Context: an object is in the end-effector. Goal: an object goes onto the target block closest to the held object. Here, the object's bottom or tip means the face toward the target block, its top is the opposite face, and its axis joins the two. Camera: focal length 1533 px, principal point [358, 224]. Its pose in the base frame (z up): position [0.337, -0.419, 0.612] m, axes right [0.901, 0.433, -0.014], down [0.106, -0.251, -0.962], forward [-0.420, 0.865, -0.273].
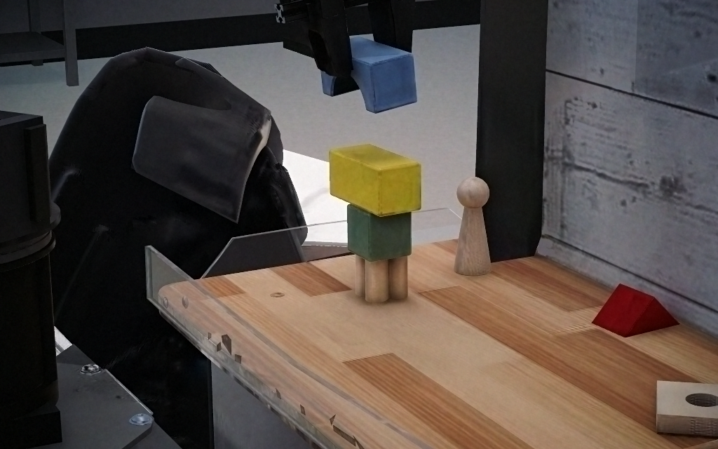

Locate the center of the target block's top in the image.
[374, 155]
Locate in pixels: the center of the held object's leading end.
[369, 98]
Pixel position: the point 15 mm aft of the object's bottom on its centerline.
[366, 73]
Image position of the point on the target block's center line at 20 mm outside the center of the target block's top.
[373, 122]
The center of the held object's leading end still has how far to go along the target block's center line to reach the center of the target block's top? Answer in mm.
32.7 mm
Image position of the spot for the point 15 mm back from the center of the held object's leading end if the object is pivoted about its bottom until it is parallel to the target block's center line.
[369, 72]
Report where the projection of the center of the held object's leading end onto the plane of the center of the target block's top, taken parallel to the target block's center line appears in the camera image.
[370, 152]
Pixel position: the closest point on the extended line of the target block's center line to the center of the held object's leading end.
[373, 100]
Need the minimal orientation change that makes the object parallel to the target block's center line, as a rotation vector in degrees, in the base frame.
[-7, 2, 0]
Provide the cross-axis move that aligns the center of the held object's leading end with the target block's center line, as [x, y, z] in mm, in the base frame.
[5.2, -5.6, 0.0]
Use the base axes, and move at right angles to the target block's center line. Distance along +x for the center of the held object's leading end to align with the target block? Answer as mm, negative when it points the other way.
5.2
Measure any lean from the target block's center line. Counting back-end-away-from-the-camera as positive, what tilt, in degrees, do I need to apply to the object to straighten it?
6 degrees
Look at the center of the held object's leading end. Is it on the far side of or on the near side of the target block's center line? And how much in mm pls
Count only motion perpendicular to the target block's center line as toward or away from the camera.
Hard to tell from this view: somewhere between 5.0 mm to the far side and 16.0 mm to the far side. A closer look or another angle would help.
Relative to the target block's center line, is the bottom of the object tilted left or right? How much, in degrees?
5° right
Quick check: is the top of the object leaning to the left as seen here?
Yes.
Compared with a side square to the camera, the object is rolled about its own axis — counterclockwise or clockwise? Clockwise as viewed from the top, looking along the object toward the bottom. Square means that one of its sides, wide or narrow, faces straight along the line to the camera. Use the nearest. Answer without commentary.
Counterclockwise
